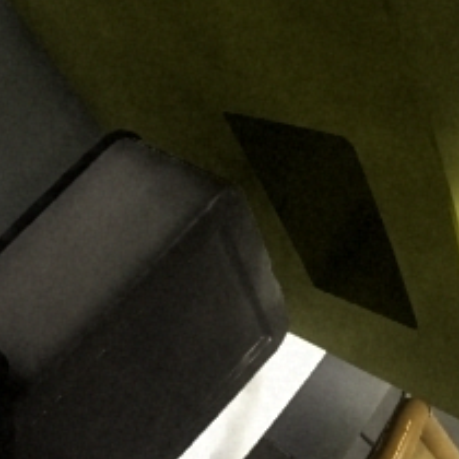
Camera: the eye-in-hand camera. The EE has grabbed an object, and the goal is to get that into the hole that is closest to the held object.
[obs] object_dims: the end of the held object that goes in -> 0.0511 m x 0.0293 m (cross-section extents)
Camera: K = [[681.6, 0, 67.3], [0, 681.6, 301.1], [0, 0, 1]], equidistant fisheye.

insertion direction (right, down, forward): [0.68, -0.72, 0.13]
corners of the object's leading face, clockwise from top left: (130, 124), (244, 173), (297, 319), (203, 262)
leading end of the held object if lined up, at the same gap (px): (291, 271)
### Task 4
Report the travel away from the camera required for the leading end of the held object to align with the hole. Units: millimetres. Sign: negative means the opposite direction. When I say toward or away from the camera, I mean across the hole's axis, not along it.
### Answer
-7.0
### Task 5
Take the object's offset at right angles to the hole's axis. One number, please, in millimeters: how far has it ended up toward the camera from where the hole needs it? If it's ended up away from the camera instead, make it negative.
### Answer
-7.0 mm
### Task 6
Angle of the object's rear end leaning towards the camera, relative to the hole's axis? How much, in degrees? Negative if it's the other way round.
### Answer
-1
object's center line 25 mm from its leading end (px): (134, 317)
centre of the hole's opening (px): (329, 225)
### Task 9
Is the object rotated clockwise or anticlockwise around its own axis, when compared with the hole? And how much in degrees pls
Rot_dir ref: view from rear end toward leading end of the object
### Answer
12° clockwise
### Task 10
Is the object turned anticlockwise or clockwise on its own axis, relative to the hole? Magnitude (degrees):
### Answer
12° clockwise
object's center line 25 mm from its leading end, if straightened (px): (135, 318)
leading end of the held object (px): (220, 226)
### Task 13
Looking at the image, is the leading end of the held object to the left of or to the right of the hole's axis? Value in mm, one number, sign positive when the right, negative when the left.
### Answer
-15.9
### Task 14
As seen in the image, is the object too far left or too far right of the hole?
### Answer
Too far left
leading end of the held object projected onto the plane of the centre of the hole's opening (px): (258, 183)
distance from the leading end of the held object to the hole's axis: 17.4 mm
